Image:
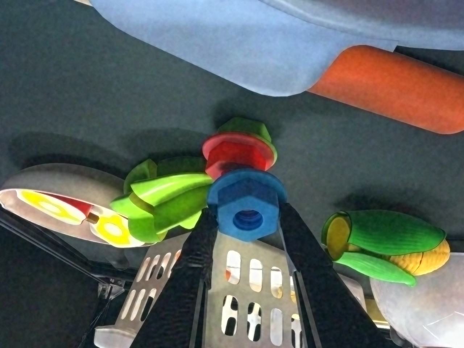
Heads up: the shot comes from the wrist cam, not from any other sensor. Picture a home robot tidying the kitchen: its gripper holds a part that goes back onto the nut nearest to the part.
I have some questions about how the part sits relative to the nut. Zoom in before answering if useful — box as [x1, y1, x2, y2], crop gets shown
[180, 110, 330, 260]
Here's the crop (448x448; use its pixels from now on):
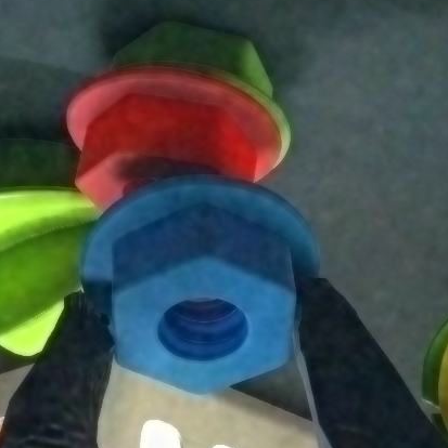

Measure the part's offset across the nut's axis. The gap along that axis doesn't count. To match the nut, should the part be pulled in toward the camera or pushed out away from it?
Pushed out

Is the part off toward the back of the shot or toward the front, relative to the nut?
Toward the front

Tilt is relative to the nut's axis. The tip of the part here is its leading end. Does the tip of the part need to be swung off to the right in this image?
Yes.

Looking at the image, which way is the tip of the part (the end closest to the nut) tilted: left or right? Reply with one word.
left

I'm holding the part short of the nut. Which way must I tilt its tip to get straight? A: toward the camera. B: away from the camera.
A
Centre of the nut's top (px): (160,199)
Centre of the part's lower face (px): (199,265)
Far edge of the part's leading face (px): (190,346)
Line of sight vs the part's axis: 43 deg
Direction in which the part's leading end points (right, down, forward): [-0.01, -0.62, 0.79]
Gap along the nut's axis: 1.11 cm
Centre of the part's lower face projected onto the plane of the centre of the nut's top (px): (209,198)
